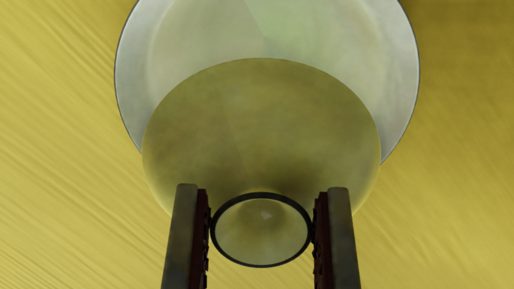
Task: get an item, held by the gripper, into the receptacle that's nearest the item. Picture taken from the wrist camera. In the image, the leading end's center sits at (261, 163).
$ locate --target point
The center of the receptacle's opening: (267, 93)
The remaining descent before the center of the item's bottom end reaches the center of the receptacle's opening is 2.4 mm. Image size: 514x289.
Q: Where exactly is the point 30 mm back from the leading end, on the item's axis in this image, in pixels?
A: (261, 230)
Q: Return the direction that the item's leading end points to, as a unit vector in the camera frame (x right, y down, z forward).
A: [0.00, -0.58, 0.82]
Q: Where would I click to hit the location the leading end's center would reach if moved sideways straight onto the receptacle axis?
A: (267, 97)
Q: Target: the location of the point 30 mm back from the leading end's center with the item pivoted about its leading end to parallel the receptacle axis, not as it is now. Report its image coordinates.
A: (263, 225)
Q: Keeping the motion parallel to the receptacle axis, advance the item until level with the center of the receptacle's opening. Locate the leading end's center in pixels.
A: (260, 159)
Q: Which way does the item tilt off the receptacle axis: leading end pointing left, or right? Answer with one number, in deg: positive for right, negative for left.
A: 1
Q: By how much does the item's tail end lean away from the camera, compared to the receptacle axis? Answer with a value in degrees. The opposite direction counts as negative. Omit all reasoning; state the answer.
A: 4
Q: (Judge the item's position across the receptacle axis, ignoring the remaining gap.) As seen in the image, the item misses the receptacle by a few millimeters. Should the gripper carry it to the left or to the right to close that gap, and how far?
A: To the right, 3 mm
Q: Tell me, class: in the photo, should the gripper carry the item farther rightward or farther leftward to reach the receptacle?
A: It should carry it farther rightward.
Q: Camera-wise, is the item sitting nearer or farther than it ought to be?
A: farther
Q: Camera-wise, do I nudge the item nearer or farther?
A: nearer
